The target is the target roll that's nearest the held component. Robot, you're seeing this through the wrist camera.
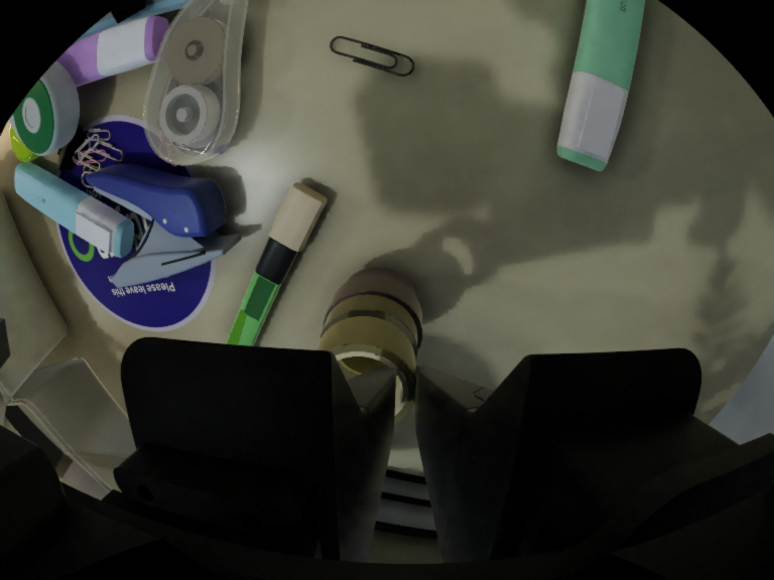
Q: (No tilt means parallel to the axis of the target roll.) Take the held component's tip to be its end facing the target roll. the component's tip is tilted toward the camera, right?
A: no
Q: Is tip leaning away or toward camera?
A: away
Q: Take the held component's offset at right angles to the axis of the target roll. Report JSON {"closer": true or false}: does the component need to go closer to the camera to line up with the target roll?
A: {"closer": false}
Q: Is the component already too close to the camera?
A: Yes
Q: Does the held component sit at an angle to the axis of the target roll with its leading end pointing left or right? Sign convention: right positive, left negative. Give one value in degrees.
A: -1
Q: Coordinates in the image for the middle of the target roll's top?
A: (367, 351)
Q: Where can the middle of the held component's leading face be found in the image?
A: (365, 359)
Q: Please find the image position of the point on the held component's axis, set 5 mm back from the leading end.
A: (364, 368)
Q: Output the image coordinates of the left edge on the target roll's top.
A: (318, 342)
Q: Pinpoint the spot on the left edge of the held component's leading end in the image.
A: (316, 351)
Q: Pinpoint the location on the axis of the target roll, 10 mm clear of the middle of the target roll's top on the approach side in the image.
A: (364, 368)
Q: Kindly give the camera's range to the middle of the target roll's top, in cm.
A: 13.8 cm
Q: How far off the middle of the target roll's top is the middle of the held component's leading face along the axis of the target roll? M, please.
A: 0.0145 m
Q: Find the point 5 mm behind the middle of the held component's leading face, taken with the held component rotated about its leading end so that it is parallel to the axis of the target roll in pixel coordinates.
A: (363, 369)
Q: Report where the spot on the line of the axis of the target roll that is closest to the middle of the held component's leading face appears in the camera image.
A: (363, 377)
